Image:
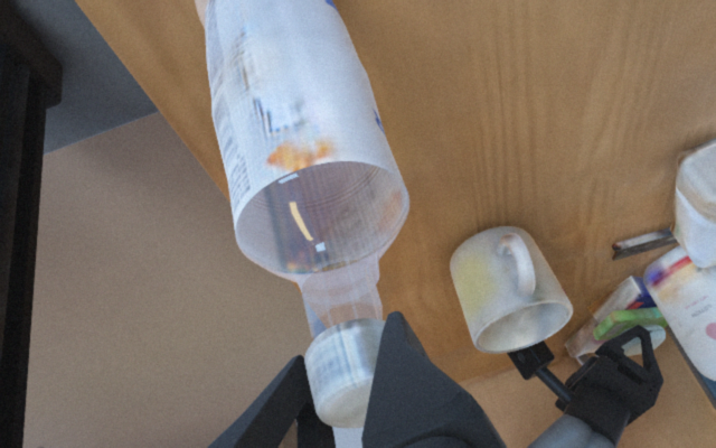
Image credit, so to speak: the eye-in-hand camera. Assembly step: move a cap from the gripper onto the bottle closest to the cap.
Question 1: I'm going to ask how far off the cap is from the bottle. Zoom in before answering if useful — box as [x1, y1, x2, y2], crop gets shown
[240, 180, 450, 390]
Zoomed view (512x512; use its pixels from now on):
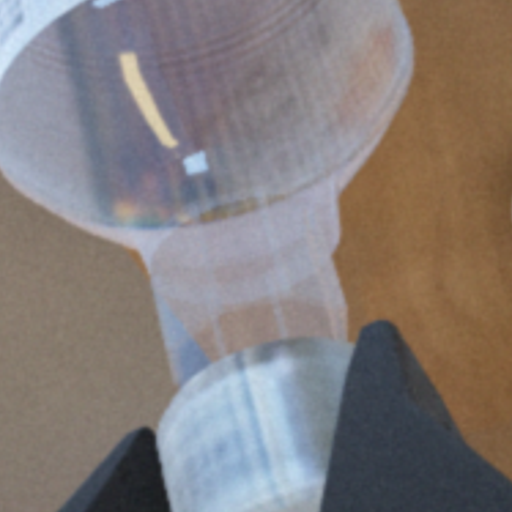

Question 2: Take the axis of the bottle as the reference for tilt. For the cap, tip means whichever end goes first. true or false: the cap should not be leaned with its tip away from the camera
true

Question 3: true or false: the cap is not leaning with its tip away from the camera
false

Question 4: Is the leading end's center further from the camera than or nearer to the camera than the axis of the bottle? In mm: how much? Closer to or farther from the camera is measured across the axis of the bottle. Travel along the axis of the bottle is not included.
nearer, 1.6 mm

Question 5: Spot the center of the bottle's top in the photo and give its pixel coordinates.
(259, 345)

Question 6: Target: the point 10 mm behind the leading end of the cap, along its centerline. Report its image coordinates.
(294, 475)

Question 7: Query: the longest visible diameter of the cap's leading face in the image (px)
228 px

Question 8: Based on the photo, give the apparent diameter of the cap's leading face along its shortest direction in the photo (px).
123 px

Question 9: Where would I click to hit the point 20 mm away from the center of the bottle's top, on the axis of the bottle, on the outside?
(298, 495)

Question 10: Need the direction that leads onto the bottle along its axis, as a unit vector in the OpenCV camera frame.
[-0.24, -0.78, 0.58]

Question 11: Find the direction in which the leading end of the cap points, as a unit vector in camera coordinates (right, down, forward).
[-0.23, -0.70, 0.67]

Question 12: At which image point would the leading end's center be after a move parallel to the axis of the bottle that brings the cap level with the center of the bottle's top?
(258, 339)

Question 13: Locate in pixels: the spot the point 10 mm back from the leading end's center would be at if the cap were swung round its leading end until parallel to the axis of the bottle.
(295, 479)
